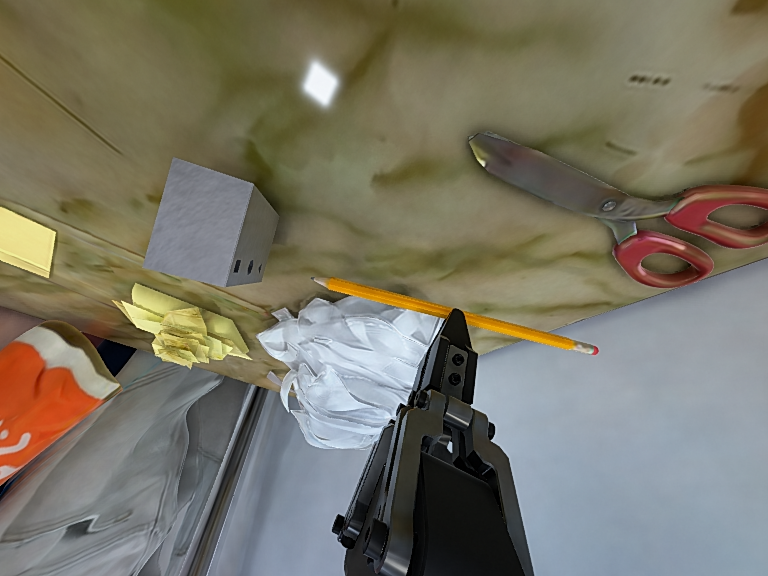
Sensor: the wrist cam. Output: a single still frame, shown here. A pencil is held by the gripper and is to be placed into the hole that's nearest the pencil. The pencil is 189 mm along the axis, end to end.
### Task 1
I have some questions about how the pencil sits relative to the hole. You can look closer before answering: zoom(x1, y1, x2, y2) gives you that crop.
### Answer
zoom(200, 170, 390, 360)
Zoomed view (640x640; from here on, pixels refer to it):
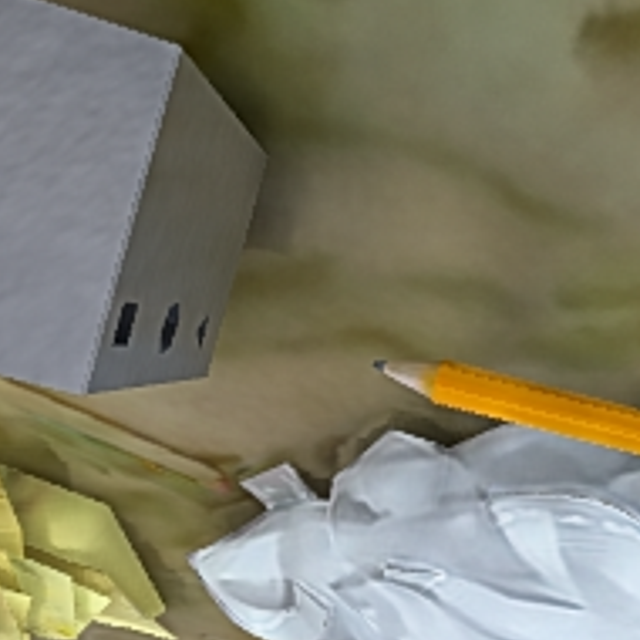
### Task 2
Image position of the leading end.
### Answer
(373, 363)
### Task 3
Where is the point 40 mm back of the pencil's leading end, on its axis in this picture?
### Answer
(596, 420)
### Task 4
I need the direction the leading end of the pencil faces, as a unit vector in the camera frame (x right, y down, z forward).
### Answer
[-0.96, -0.25, -0.10]
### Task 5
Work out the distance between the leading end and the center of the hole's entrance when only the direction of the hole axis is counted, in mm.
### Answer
32.8 mm
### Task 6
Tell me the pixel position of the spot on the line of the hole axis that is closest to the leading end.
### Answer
(369, 380)
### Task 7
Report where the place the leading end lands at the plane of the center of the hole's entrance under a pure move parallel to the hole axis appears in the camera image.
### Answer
(174, 310)
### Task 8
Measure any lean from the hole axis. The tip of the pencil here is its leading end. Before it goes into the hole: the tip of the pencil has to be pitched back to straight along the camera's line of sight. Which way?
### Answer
Toward the lens
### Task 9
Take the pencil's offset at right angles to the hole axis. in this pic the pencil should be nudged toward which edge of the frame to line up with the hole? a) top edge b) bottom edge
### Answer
b
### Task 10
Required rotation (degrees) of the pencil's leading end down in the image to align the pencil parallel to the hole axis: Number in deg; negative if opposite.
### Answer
0
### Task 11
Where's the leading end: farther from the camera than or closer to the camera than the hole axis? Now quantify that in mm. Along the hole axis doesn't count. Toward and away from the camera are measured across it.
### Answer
Closer, 0.4 mm
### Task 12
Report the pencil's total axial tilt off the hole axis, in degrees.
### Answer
8°
